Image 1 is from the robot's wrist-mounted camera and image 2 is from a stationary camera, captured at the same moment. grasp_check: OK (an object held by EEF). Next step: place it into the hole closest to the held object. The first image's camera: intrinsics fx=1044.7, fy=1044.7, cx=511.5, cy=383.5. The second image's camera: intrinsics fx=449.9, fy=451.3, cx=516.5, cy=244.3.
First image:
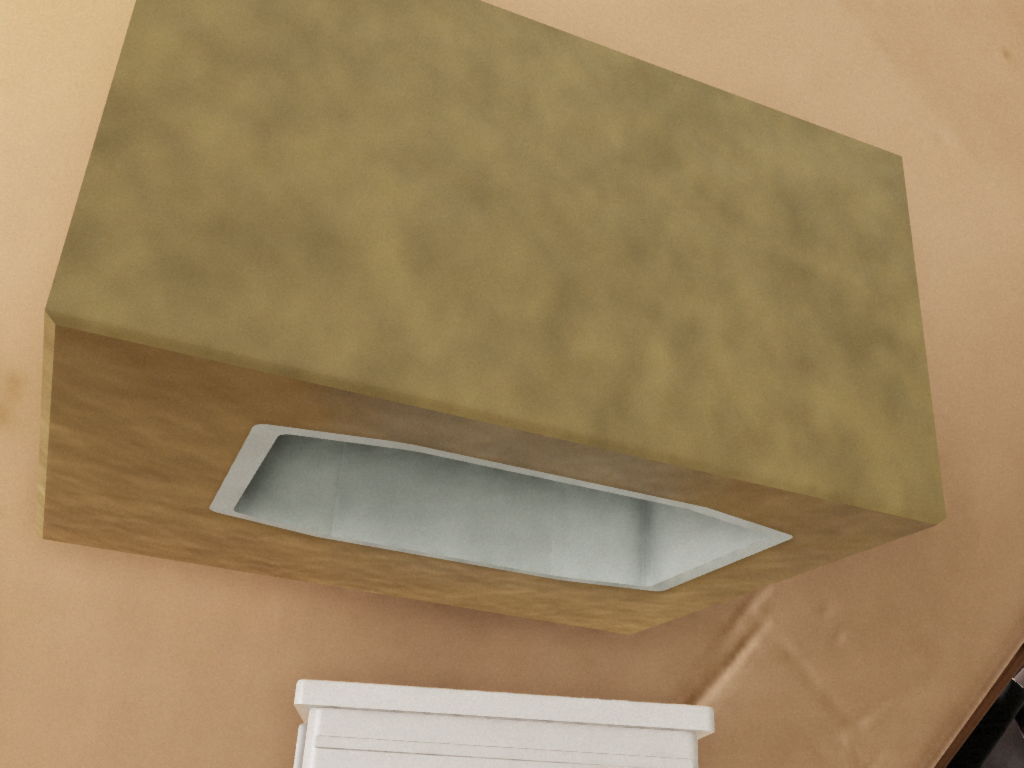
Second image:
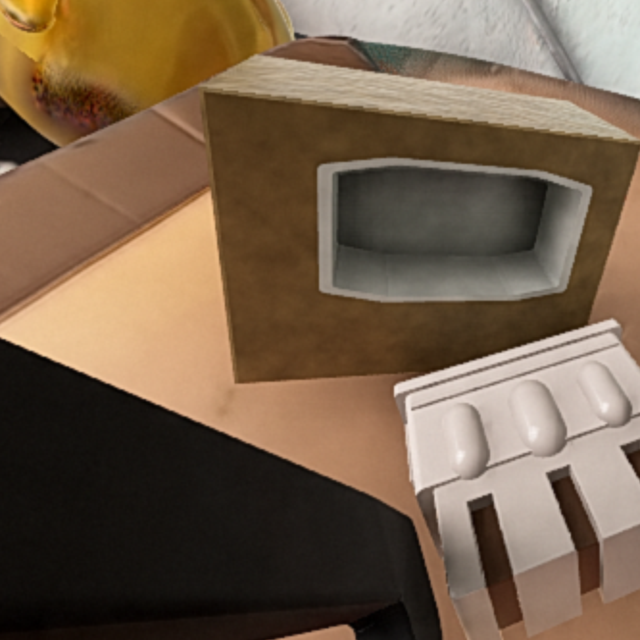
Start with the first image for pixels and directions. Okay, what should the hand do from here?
Twist the object 17° clockwise, as seen from its rear end. Move the object 2 mm to the left and 29 mm nearer to the camera. Then slide it straight in.
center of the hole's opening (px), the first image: [496, 523]
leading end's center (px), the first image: [499, 706]
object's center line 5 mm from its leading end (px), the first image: [497, 754]
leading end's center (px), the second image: [515, 388]
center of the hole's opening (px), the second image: [461, 237]
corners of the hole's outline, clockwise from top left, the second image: [331, 159], [585, 181], [555, 295], [331, 296]
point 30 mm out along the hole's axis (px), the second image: [502, 345]
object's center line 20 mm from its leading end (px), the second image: [552, 480]
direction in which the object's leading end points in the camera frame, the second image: [-0.29, -0.47, 0.83]
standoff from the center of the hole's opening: 12 mm
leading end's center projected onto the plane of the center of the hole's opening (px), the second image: [501, 348]
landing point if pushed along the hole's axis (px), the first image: [506, 602]
